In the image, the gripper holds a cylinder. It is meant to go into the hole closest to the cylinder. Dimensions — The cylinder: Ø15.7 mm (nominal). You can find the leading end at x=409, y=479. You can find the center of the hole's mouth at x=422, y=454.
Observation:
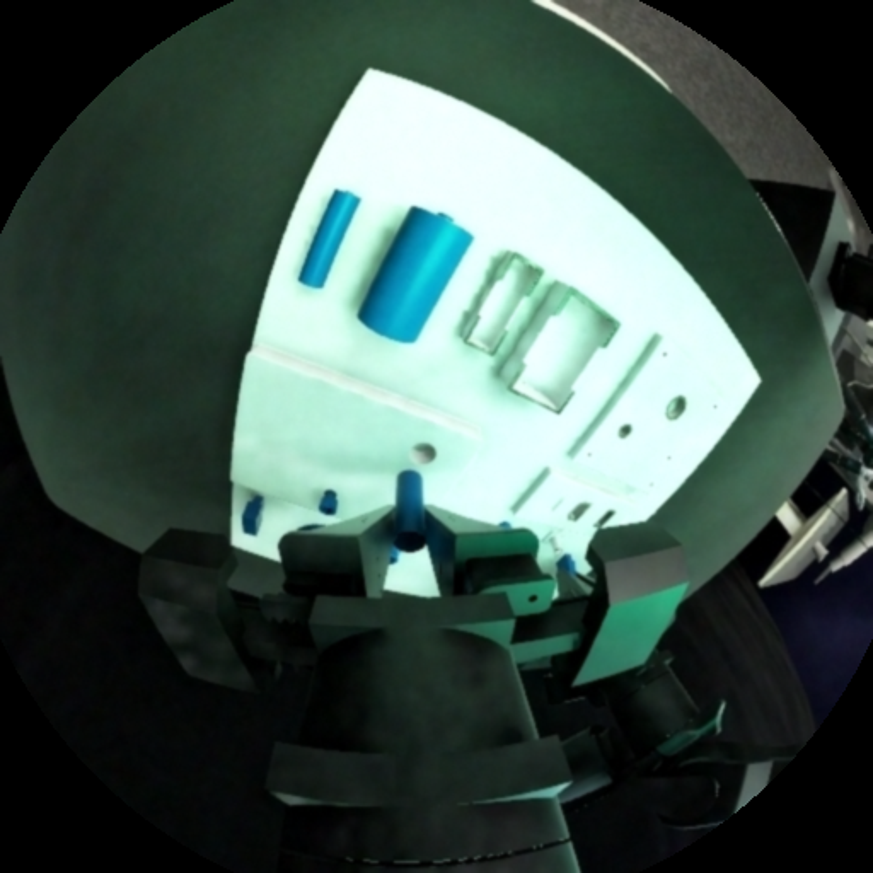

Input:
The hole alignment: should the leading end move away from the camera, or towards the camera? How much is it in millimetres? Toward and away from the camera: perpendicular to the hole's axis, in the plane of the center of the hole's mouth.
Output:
Towards, 5.6 mm
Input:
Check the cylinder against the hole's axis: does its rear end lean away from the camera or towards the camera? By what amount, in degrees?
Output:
Towards, 4°
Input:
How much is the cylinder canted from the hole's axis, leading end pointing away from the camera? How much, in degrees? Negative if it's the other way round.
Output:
4
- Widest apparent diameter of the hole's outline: 27 px
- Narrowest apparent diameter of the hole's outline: 21 px
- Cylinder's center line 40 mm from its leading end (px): x=409, y=529
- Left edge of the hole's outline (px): x=408, y=454
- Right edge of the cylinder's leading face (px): x=422, y=479
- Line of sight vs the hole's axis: 38°
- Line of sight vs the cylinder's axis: 38°
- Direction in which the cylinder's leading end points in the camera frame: [-0.06, -0.51, 0.85]
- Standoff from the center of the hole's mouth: 17.1 mm
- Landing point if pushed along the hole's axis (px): x=409, y=461
